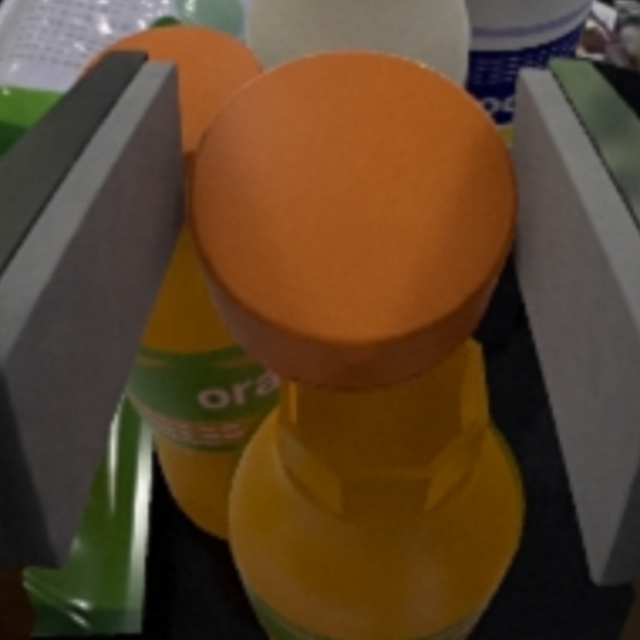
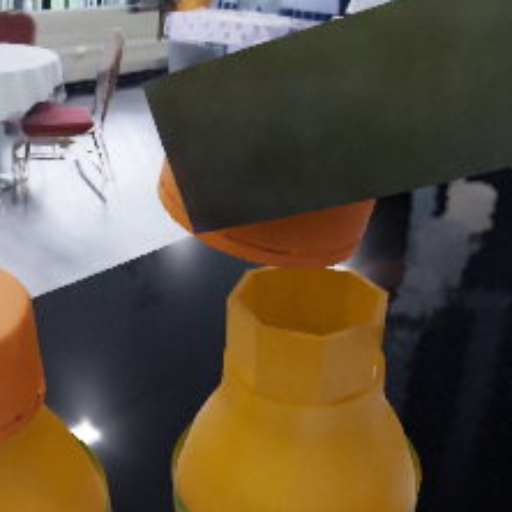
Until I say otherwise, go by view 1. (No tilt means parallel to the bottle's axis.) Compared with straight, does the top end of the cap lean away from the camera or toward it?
toward

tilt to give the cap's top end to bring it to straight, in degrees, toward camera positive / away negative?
-14.3°

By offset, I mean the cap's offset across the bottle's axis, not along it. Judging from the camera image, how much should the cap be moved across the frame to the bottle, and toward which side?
4.3 mm toward the right

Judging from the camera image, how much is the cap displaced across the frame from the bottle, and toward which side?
4.3 mm toward the left

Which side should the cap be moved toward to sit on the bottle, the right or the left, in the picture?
right

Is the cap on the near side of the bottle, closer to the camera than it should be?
No

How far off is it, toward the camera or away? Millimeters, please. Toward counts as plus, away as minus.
-7.8 mm

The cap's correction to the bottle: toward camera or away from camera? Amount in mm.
Toward camera, 7.8 mm.
